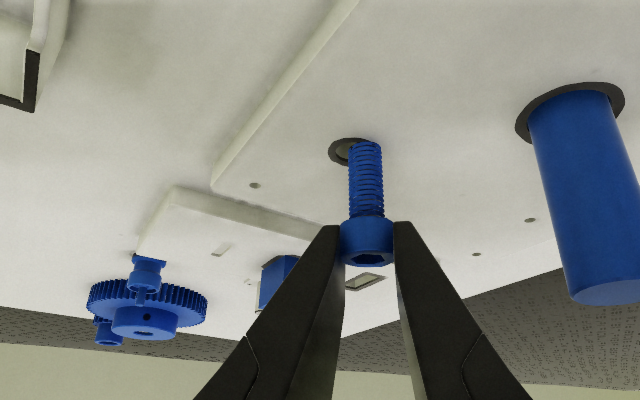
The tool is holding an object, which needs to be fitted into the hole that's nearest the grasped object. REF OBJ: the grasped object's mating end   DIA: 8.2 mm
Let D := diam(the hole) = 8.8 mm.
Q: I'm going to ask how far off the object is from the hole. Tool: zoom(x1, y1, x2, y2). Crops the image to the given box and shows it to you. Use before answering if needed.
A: zoom(280, 110, 440, 270)
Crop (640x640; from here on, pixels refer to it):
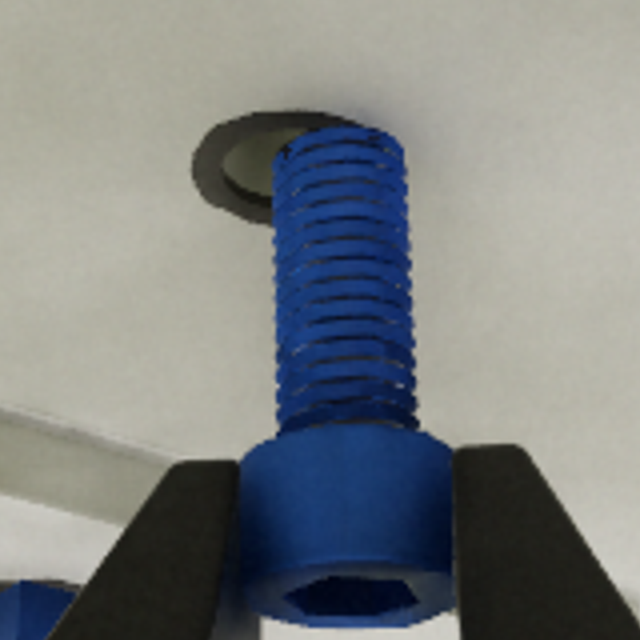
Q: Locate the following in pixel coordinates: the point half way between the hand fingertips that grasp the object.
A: [367, 485]
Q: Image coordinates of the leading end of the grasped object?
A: [338, 159]
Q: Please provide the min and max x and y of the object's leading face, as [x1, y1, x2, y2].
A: [271, 124, 406, 193]
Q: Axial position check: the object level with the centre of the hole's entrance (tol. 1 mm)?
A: Yes
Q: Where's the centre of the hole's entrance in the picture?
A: [290, 170]
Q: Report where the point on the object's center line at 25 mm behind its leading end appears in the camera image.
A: [351, 543]
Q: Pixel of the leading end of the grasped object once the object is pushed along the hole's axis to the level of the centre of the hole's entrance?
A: [338, 150]
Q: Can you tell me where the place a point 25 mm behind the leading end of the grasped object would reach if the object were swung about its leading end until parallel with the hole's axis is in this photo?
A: [348, 530]
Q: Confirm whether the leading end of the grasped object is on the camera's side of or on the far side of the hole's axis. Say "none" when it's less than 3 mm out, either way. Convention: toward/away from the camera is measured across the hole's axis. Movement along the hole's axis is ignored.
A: none
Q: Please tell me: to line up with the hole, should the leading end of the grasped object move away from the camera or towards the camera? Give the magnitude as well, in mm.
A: Away, 2 mm
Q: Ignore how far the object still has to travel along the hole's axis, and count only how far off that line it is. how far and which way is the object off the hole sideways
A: 3 mm right
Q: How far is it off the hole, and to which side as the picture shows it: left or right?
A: 3 mm to the right
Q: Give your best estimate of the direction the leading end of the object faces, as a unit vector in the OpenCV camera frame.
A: [0.01, -0.91, 0.42]
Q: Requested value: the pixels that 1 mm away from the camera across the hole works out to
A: 9.1
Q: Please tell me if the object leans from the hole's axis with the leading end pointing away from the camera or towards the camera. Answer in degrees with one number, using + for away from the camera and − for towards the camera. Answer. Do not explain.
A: -4
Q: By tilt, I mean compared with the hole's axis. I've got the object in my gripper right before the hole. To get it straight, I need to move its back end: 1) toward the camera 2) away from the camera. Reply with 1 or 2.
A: 1
